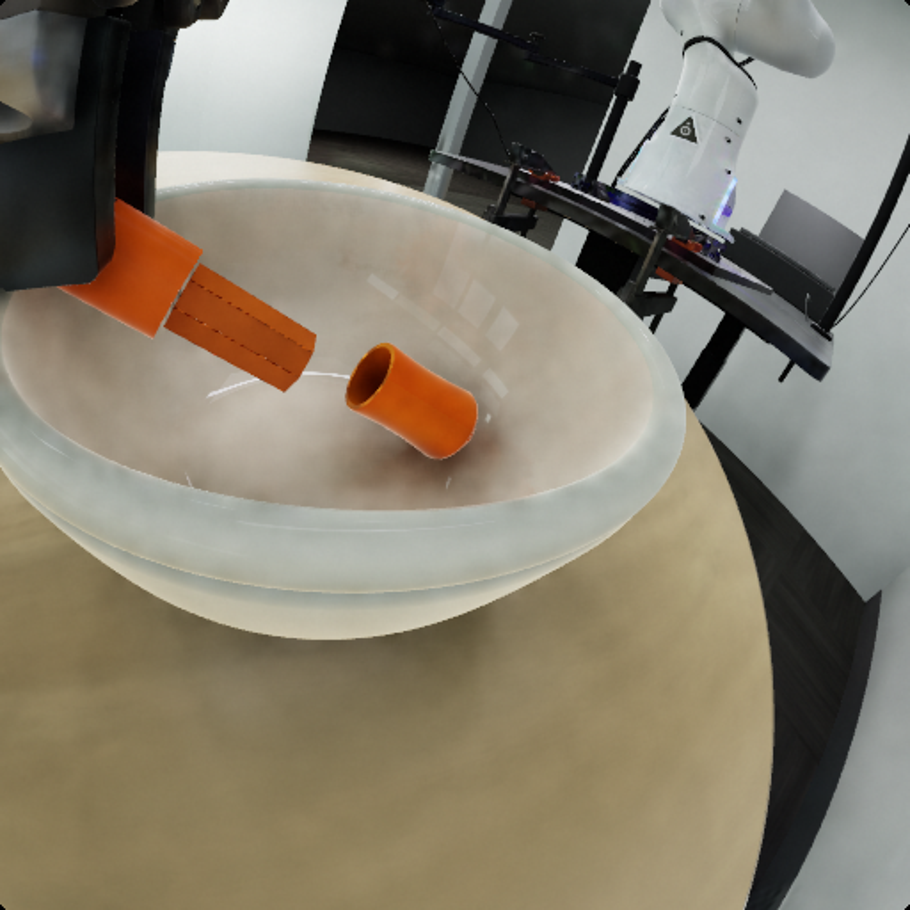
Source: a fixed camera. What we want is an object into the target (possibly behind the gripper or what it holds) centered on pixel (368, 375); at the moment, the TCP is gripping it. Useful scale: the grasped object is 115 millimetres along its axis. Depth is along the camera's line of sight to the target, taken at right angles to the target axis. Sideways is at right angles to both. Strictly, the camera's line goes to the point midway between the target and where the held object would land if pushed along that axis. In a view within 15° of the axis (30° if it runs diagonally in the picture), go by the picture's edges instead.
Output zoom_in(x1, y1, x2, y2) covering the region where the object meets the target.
zoom_in(30, 170, 460, 600)
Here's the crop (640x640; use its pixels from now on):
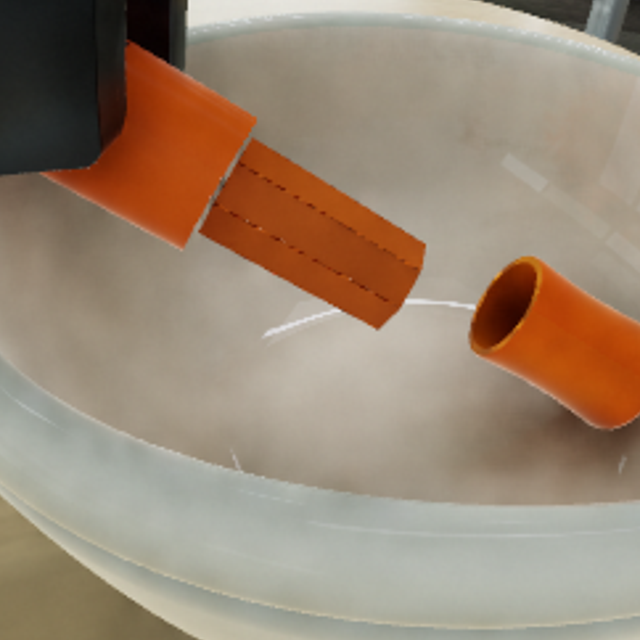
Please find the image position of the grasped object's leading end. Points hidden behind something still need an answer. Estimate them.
[396, 285]
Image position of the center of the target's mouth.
[503, 304]
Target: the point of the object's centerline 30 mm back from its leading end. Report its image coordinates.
[199, 171]
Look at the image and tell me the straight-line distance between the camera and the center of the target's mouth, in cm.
10.0 cm
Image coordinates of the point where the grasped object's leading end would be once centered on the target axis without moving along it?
[405, 245]
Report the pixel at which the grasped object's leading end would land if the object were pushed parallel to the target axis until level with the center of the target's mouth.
[500, 344]
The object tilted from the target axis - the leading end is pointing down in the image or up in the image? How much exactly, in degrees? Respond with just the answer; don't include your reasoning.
0 deg
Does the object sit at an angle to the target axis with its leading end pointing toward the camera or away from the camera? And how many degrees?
0 deg
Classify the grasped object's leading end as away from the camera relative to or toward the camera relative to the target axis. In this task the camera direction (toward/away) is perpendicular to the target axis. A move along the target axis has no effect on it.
Toward
